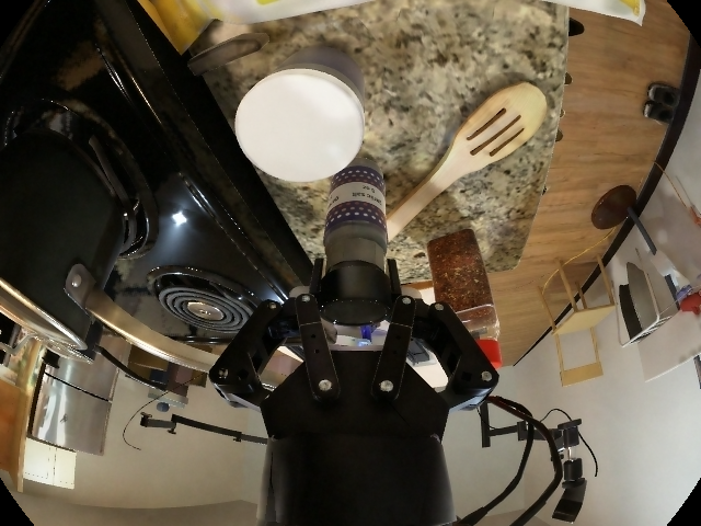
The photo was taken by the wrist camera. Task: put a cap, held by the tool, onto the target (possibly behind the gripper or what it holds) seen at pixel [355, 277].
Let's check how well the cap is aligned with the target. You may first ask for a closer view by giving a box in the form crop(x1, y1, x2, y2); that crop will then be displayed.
crop(300, 220, 410, 330)
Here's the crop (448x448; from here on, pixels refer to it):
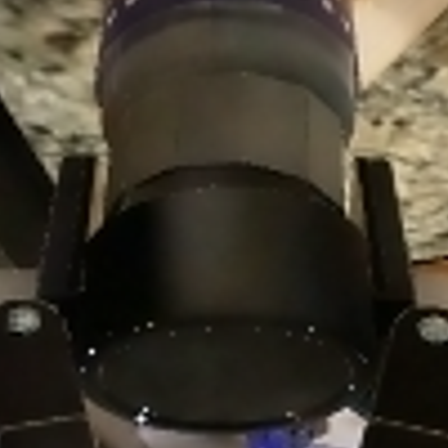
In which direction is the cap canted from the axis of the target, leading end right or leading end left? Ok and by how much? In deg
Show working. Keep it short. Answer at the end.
Leading end at (229, 260)
20 mm back along its center line: (227, 378)
If it were straight, that would be at (226, 376)
The difference has a component of 0.8 px right
At about 6.83 px/mm, that's 0.8 / 6.83 = 0.1 mm
Its rear end leans asin(0.1 / 20) = 0° that way
Answer: 0 degrees
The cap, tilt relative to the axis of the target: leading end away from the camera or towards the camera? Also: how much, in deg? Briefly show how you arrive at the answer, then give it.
Leading end at (229, 260)
20 mm back along its center line: (227, 378)
If it were straight, that would be at (226, 376)
The difference has a component of 1.6 px away from the camera
At about 2.93 px/mm, that's 1.6 / 2.93 = 0.5 mm
Its rear end leans asin(0.5 / 20) = 1° that way, so its leading end points towards the camera
Answer: 1 degree towards
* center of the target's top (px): (226, 234)
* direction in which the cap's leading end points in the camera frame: [0.03, -0.83, 0.56]
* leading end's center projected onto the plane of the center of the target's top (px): (230, 229)
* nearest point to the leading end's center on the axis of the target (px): (225, 265)
